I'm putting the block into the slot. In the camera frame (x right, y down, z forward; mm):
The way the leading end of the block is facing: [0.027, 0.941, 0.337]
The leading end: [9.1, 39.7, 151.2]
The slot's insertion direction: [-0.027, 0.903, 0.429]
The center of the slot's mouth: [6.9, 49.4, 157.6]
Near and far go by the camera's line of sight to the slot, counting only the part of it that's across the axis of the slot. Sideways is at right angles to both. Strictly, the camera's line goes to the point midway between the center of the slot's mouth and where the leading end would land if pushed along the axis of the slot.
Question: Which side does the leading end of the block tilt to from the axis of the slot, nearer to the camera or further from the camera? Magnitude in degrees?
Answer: nearer, 5°

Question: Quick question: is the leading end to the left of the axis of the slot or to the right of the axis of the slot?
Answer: right

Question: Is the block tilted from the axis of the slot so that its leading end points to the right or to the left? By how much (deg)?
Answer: right, 4°

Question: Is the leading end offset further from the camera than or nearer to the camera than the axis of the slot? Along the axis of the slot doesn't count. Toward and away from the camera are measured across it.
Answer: nearer
